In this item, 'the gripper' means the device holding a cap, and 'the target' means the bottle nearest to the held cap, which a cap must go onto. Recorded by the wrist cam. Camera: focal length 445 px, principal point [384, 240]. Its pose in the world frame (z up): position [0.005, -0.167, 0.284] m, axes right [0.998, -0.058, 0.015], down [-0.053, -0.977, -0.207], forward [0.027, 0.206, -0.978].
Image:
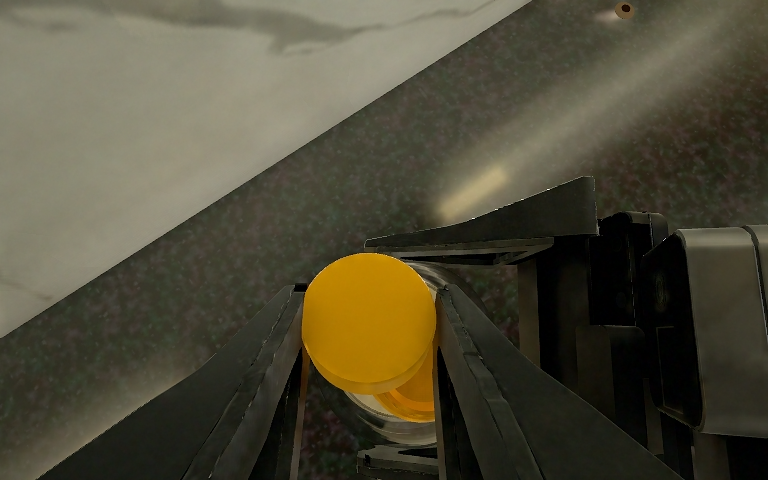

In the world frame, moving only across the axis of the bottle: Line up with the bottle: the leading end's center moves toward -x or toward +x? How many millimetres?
13 mm +x
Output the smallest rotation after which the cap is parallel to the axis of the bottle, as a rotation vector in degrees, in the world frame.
[15, -1, 0]
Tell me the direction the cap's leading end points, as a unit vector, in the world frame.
[-0.02, -0.25, -0.97]
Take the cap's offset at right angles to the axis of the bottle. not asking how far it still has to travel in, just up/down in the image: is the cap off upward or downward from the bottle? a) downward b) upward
b
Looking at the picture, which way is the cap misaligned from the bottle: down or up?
Up
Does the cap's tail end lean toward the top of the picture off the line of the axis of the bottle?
yes
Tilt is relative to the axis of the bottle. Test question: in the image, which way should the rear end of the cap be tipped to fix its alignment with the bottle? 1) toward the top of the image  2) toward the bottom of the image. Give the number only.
2
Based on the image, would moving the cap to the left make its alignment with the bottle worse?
Yes
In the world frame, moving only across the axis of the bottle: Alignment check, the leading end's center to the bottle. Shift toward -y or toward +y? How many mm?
9 mm -y
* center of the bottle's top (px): [425, 363]
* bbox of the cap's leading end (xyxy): [305, 271, 430, 395]
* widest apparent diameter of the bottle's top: 108 px
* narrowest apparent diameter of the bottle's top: 102 px
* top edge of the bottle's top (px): [424, 310]
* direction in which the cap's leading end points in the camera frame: [-0.02, 0.45, 0.89]
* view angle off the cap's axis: 15°
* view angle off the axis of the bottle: 7°
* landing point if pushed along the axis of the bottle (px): [369, 329]
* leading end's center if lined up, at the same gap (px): [428, 364]
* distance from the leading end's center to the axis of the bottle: 16 mm
